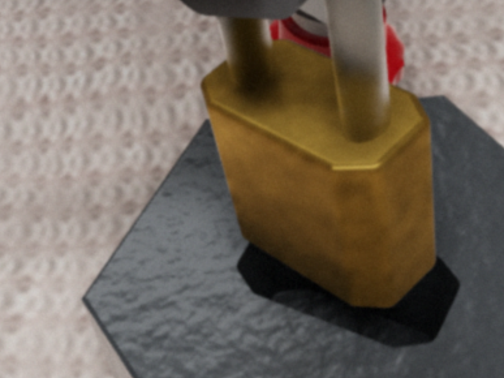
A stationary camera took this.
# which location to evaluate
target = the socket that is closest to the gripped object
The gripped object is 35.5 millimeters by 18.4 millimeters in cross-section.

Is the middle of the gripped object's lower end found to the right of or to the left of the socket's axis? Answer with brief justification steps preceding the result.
Bottom at [331, 239], socket at [345, 274]
Gap along the axis ≈ 8.1 mm
Pushed straight in, it lands at [331, 266]
Its miss has a component of 14.0 px to the left
Scale that way ≈ 5.71 px/mm
Offset = 14.0 / 5.71 = 2.5 mm
Final answer: left
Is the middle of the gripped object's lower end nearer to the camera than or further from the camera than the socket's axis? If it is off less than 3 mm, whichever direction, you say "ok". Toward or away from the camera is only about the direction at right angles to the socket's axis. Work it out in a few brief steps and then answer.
Bottom at [331, 239], socket at [345, 274]
Gap along the axis ≈ 8.1 mm
Pushed straight in, it lands at [331, 266]
Its miss has a component of 8.5 px further from the camera
Scale that way ≈ 4.67 px/mm
Offset = 8.5 / 4.67 = 1.8 mm
Final answer: ok
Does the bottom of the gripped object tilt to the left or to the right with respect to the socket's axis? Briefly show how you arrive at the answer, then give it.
Bottom at [331, 239]
30 mm back along its center line: [309, 105]
If it were straight, that would be at [331, 116]
The difference has a component of 22.3 px to the left
At about 6.93 px/mm, that's 22.3 / 6.93 = 3.2 mm
Its upper end leans asin(3.2 / 30) = 6° that way, so its bottom points to the right
Final answer: right
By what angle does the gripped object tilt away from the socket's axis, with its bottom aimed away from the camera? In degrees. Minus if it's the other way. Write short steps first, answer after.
If it were straight, the gripped object would be seen about 36° from end-on
It's seen about 42° from end-on
Its upper end leans 42 - 36 = 6° further from the camera, so its bottom points nearer to the camera
Final answer: -6
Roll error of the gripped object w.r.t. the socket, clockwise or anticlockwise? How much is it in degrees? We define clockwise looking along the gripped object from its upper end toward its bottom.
clockwise, 17 deg
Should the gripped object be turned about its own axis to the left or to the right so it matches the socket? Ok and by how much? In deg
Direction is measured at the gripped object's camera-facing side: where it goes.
right, 17 deg
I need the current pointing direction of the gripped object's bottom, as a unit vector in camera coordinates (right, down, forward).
[0.22, 0.62, 0.75]
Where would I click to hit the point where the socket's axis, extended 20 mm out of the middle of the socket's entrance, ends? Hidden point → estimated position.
[346, 204]
